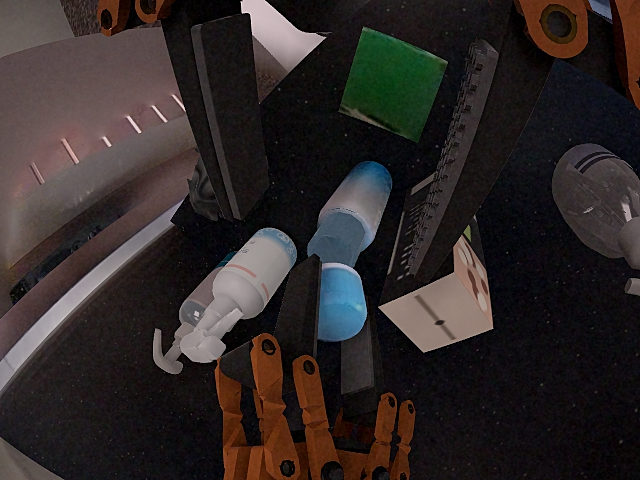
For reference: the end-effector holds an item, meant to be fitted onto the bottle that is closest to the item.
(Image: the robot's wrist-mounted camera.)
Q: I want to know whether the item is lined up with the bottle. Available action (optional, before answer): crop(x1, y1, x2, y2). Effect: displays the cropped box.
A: crop(250, 210, 400, 360)
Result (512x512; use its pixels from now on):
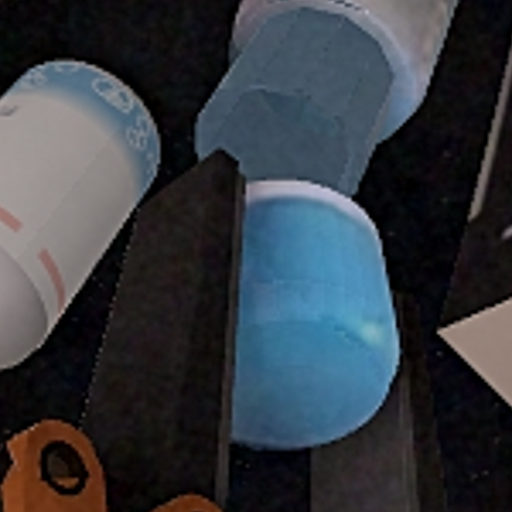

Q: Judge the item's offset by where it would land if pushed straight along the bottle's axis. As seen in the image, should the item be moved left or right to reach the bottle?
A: Left

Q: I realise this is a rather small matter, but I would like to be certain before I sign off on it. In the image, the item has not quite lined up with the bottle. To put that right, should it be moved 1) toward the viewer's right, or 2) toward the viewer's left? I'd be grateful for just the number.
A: 2

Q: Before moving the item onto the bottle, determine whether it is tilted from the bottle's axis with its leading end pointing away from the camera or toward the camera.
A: Away

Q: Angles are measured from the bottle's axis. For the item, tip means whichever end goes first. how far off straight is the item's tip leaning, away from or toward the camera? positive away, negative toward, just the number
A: +9.3°

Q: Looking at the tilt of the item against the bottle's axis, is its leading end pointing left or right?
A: Left

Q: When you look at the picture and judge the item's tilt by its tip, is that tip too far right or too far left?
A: The tip is too far left.

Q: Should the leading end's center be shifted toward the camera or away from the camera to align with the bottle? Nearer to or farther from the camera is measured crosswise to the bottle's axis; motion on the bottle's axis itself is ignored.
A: Toward

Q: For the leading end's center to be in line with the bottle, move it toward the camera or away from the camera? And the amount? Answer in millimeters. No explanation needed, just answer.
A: Toward, 9.3 mm

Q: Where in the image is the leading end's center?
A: (276,263)

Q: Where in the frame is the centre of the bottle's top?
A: (274,156)

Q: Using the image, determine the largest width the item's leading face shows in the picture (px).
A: 211 px

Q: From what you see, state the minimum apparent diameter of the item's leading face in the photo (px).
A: 153 px

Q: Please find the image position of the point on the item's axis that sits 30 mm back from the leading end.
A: (286,389)

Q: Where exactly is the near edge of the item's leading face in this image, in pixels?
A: (312,183)

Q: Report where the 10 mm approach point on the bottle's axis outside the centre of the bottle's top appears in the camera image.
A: (256,189)

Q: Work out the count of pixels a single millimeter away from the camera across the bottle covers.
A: 4.0

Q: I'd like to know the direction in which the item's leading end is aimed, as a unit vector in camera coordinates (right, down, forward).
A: [-0.02, -0.55, 0.83]

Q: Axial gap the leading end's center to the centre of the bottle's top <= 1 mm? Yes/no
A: No

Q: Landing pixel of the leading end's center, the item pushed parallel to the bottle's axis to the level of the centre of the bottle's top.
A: (301,210)
